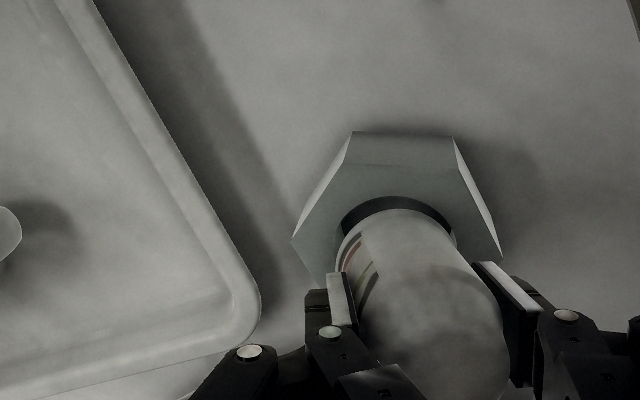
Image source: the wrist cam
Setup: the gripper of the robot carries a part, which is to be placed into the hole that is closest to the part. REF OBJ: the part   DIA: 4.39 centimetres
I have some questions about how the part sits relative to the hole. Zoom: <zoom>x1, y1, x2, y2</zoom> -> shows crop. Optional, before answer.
<zoom>260, 90, 570, 400</zoom>
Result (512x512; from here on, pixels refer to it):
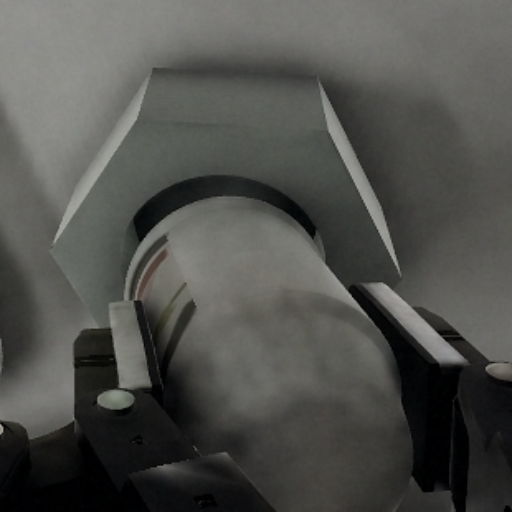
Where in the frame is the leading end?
(224, 291)
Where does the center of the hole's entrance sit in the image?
(220, 266)
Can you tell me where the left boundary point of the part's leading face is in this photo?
(123, 291)
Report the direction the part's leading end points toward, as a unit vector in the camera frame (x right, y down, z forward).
[-0.04, -0.24, 0.97]
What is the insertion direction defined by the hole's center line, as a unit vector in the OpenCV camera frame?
[0.16, -0.44, 0.89]
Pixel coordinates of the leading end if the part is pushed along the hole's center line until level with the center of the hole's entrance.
(225, 273)
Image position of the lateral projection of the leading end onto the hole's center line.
(219, 284)
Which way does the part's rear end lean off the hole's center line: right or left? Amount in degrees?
right, 12°
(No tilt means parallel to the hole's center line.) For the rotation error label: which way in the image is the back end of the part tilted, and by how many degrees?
Right, 12°
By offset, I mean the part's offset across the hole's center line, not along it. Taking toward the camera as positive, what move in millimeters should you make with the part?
2 mm
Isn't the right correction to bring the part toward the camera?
Yes
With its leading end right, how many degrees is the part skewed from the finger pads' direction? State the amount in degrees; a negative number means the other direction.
0
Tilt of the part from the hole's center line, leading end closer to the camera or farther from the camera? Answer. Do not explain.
farther
